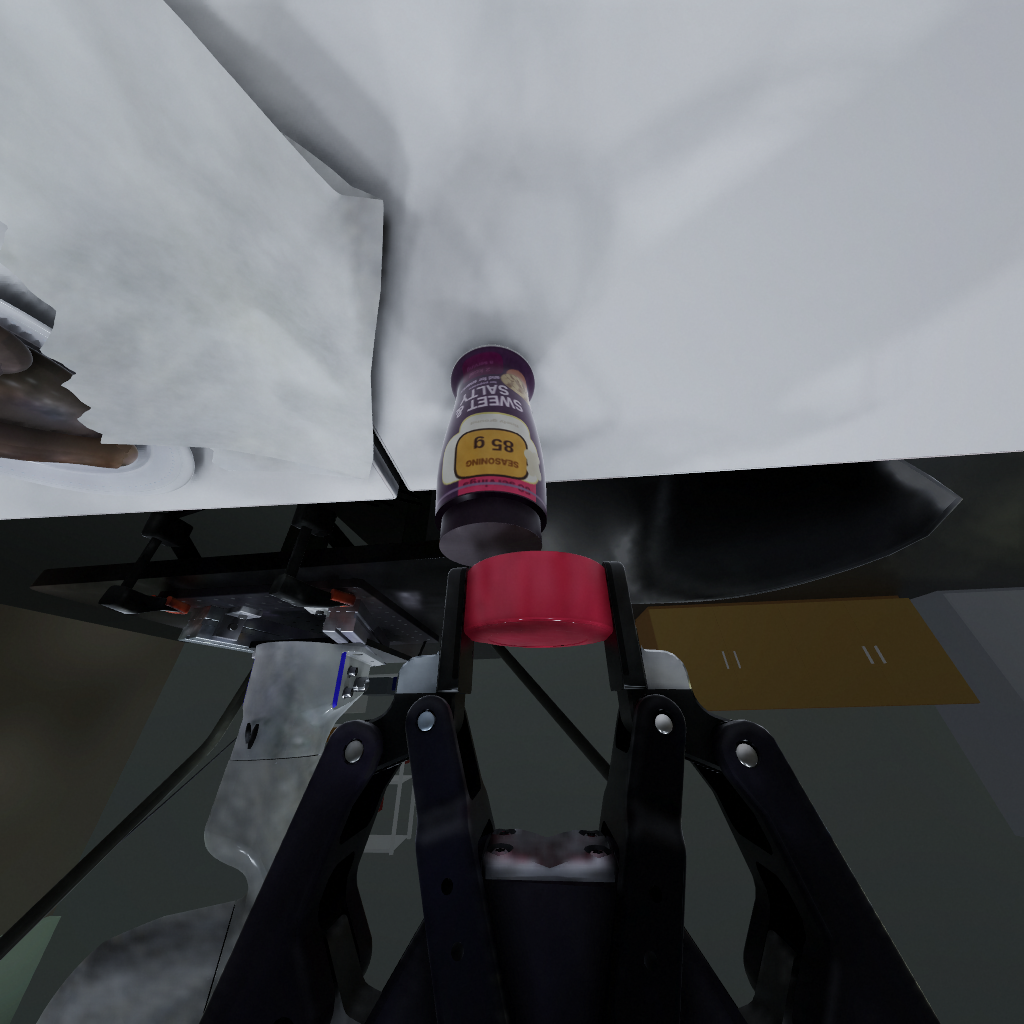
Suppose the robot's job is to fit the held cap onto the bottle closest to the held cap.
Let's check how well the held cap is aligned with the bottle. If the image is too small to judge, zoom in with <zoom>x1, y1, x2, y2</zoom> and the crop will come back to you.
<zoom>400, 390, 780, 770</zoom>
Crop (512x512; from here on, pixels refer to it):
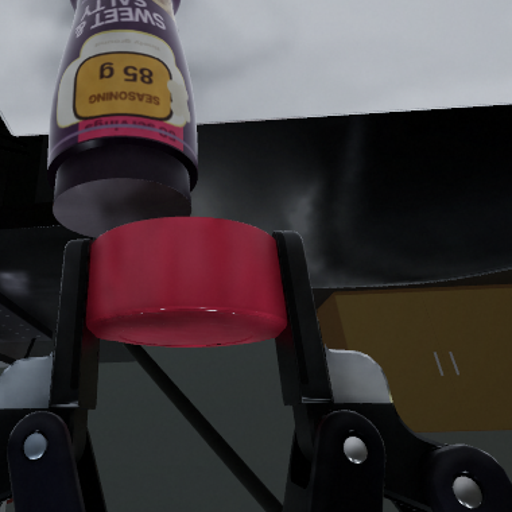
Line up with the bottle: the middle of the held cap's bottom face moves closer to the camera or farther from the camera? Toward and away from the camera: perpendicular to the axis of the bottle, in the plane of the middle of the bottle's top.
farther
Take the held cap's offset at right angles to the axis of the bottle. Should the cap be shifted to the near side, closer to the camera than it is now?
No
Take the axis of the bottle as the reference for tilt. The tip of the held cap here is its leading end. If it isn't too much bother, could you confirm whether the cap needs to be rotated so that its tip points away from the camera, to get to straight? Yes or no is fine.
Yes
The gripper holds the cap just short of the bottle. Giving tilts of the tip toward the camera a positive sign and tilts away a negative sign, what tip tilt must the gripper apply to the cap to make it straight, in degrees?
-2°
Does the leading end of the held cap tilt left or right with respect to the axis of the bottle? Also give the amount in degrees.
2° right
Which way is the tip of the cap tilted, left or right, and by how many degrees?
Right, 2 degrees
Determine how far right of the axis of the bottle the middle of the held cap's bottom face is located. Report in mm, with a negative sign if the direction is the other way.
16.9
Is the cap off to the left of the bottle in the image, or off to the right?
It's off to the right.
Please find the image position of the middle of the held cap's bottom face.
[183, 253]
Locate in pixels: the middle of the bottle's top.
[122, 213]
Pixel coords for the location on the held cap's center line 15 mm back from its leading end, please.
[184, 310]
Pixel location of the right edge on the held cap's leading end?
[275, 253]
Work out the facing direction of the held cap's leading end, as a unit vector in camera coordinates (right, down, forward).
[0.01, -0.86, 0.51]
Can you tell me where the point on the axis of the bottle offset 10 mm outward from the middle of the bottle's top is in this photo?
[122, 244]
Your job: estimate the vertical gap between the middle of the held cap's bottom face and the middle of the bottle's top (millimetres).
16.5
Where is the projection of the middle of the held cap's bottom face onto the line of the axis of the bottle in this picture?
[122, 265]
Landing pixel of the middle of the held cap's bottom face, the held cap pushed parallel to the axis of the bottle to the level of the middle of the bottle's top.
[179, 198]
